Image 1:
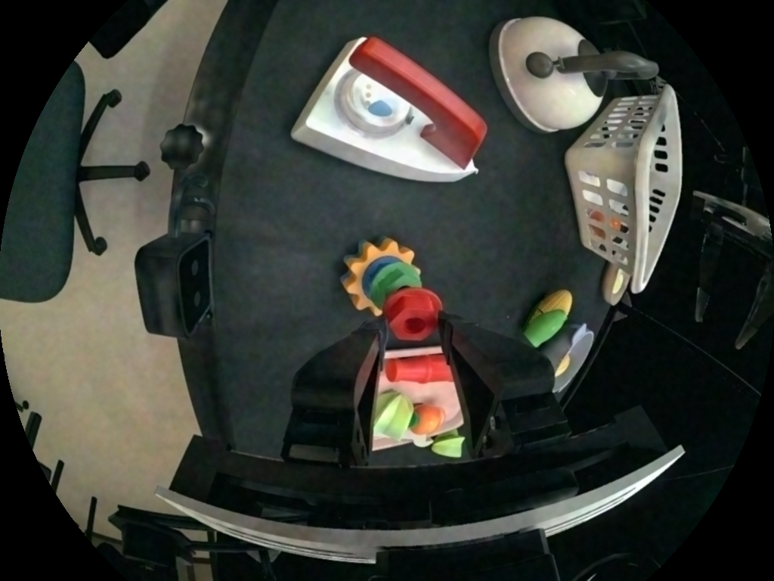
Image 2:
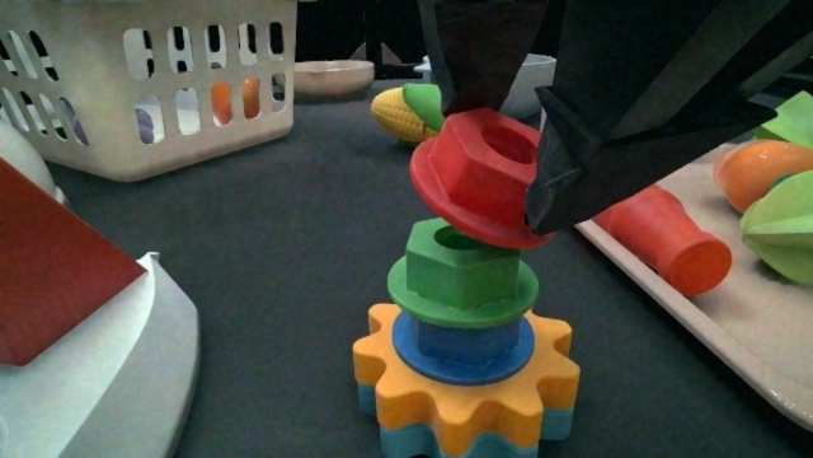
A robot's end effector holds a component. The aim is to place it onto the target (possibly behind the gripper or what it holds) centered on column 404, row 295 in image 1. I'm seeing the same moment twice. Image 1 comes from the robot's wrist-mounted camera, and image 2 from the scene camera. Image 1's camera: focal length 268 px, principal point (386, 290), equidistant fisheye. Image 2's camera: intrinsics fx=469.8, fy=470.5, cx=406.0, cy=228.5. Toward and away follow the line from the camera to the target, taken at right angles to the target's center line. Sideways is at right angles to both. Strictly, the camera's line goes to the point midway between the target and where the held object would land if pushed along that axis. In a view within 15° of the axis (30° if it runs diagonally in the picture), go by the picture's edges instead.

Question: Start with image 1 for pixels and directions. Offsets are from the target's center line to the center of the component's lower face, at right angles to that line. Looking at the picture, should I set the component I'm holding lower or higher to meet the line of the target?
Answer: higher
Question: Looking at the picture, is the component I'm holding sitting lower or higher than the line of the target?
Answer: lower
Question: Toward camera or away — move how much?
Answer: 3.9 mm toward the camera.
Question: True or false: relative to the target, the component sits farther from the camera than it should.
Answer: True
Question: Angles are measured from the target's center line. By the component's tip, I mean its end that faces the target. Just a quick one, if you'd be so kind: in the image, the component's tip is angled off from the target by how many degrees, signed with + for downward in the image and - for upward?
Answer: -26°
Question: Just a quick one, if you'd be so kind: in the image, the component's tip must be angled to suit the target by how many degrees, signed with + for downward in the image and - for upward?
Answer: +26°
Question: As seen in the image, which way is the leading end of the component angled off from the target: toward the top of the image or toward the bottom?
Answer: top
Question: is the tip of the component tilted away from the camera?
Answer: yes
